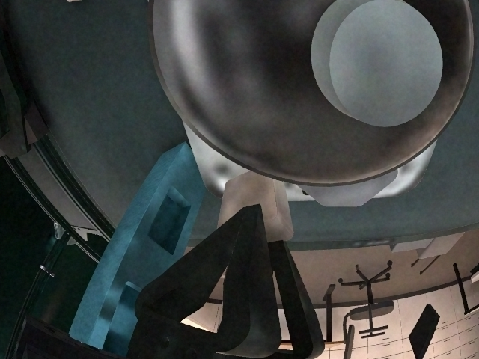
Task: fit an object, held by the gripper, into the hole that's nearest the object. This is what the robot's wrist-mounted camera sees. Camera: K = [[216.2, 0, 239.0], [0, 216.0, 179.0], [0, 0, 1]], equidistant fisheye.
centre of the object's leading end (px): [230, 214]
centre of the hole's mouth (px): [171, 218]
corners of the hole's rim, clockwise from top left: [171, 184], [191, 205], [172, 255], [146, 235]
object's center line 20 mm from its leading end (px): [257, 205]
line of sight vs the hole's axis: 44°
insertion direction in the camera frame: [-0.85, 0.29, 0.44]
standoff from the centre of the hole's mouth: 39.5 mm
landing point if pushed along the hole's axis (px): [185, 224]
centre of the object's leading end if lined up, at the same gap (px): [217, 206]
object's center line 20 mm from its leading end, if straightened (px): [258, 207]

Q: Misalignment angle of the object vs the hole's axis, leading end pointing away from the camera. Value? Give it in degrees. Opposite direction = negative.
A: 0

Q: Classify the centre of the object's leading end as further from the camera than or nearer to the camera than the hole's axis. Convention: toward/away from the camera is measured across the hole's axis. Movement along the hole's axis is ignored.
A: further

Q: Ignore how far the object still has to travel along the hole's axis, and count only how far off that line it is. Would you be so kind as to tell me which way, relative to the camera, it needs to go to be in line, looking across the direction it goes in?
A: Toward the camera

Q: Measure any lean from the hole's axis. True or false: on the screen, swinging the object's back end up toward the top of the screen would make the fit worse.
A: True

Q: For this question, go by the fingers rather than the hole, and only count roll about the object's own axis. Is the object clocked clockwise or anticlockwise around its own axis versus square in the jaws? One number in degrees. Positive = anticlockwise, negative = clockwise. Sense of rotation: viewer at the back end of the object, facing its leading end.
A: 1

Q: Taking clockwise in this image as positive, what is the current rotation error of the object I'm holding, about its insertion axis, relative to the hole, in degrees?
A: -2°

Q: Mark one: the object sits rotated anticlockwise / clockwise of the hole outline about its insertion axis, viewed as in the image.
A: anticlockwise
